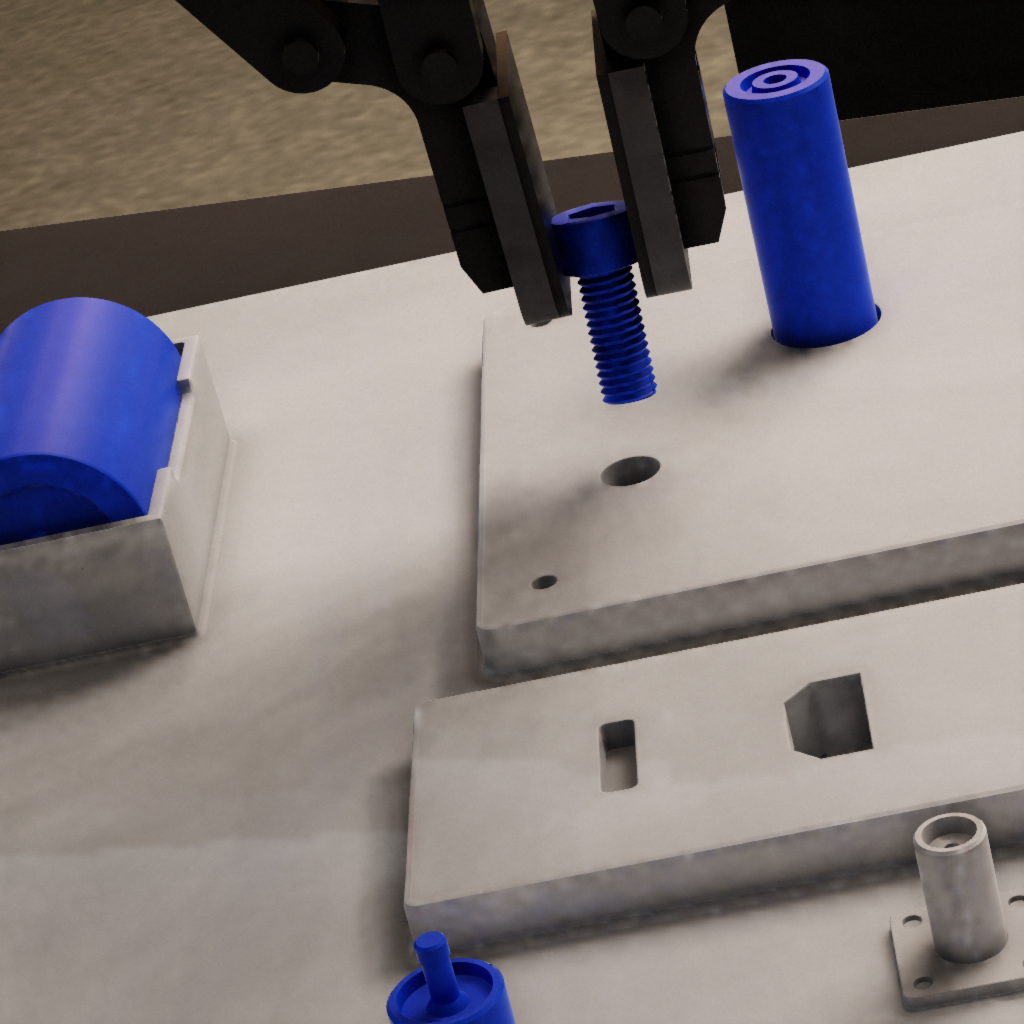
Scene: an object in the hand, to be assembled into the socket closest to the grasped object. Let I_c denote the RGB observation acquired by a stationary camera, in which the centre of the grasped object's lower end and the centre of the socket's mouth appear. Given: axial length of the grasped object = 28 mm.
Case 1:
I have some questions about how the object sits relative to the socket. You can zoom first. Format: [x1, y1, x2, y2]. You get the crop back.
[480, 210, 840, 570]
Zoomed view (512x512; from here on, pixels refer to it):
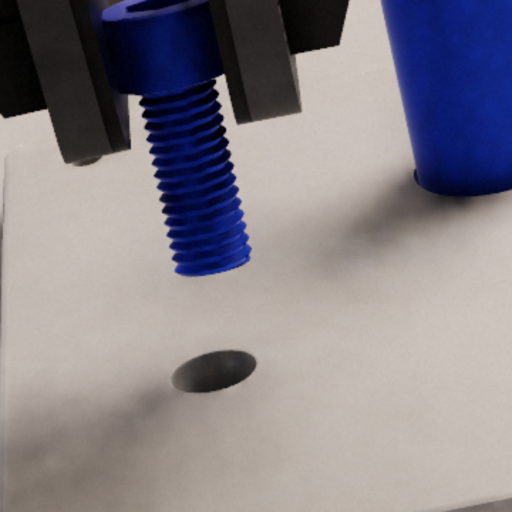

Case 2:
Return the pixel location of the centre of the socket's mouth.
[213, 370]

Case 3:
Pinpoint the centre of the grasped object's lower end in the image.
[214, 265]

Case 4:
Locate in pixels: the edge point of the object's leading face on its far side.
[211, 256]

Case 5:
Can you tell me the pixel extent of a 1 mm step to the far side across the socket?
4.2

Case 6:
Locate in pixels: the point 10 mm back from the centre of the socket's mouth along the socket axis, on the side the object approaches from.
[192, 285]

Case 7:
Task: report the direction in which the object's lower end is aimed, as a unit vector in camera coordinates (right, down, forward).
[0.21, 0.94, 0.27]

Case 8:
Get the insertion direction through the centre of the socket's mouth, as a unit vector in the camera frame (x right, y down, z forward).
[0.22, 0.87, 0.44]

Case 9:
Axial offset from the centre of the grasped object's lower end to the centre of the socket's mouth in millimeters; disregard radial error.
10.5 mm

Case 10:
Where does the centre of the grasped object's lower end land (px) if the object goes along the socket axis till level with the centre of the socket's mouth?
[235, 354]

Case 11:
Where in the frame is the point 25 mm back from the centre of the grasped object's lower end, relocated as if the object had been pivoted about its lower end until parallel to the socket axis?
[162, 45]

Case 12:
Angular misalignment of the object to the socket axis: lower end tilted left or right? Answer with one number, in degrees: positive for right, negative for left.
-1

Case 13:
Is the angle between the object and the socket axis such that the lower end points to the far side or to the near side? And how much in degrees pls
near side, 11°

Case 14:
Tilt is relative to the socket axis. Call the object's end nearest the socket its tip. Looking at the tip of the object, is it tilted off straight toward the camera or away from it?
Toward

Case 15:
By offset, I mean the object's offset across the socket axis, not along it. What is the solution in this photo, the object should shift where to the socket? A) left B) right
A

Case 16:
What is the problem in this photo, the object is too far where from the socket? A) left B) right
B

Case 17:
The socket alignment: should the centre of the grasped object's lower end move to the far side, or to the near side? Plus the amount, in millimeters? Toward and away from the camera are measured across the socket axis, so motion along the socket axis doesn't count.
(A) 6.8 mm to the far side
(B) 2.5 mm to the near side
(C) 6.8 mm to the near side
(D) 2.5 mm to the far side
B
